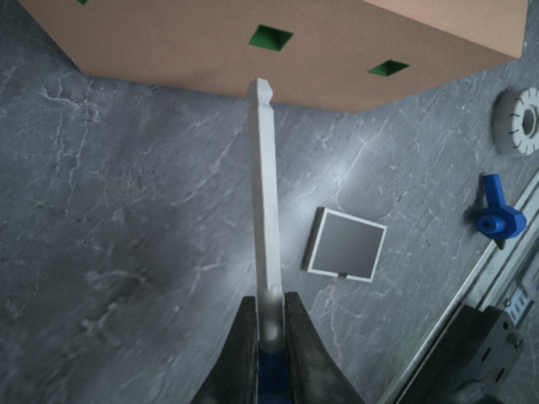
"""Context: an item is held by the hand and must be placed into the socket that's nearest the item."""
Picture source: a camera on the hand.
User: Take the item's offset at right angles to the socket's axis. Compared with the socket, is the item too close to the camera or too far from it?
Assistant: Too far
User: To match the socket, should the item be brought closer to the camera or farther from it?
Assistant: Closer
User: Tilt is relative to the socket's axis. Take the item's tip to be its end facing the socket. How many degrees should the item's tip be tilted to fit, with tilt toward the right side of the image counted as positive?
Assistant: 4°
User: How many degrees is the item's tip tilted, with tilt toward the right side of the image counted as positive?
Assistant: -4°
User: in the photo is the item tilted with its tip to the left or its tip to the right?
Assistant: left
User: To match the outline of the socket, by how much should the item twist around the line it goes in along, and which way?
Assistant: Anticlockwise, 18°.
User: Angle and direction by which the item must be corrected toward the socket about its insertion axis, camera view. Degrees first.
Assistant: 18° counterclockwise
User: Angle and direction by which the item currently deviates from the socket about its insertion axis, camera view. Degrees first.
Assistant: 18° clockwise
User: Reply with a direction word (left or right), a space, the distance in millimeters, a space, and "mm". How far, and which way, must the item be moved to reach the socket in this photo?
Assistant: right 4 mm
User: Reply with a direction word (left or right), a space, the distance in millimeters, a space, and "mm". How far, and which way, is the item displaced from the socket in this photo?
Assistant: left 4 mm
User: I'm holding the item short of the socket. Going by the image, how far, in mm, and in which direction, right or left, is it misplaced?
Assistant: 4 mm, left
